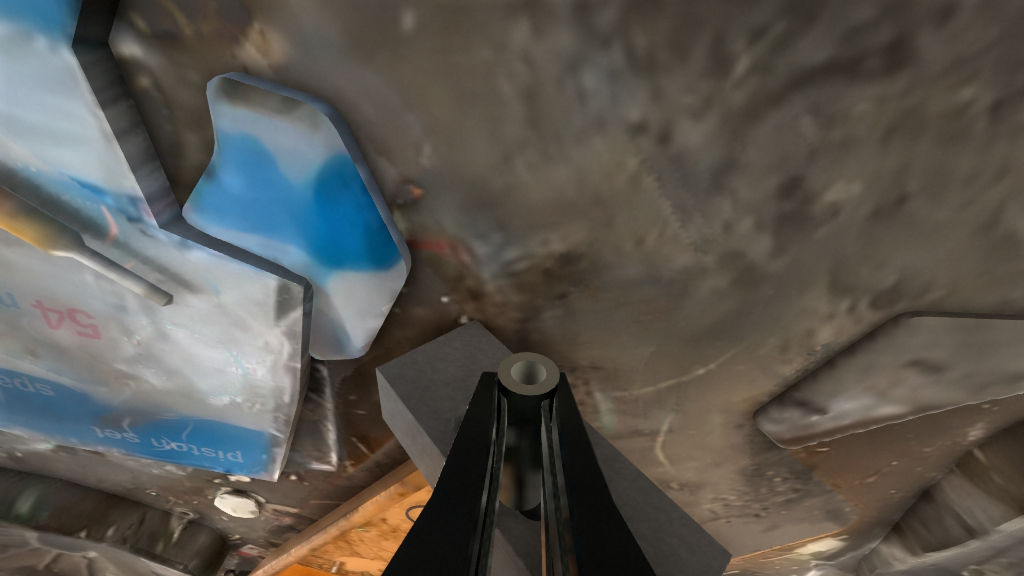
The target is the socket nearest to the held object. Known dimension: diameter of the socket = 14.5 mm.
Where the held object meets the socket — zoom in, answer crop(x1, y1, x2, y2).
crop(340, 296, 620, 576)
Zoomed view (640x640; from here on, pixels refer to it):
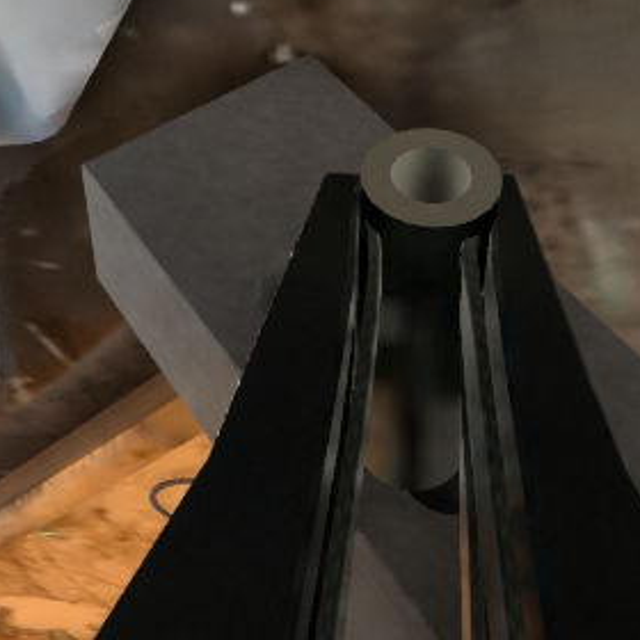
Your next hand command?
Swing the held object's tail end 7 degrees to the right and 6 degrees toward the viewer, pivoting on its leading end. Move the held object 5.2 mm to the right and 6.1 mm away from the viewer. Then slide it straight in.
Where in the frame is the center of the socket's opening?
(447, 456)
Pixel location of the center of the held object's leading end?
(411, 433)
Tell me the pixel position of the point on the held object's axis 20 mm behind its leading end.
(420, 324)
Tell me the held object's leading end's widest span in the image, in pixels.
115
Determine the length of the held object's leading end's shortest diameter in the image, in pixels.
106
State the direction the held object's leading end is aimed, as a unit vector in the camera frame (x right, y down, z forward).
[-0.03, 0.86, 0.51]
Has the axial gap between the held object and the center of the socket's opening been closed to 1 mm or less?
No
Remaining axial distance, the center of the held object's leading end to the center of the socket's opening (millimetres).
14.4 mm
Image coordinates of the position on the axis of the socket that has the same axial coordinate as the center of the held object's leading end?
(465, 404)
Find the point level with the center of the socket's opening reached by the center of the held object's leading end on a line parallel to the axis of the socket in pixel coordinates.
(397, 485)
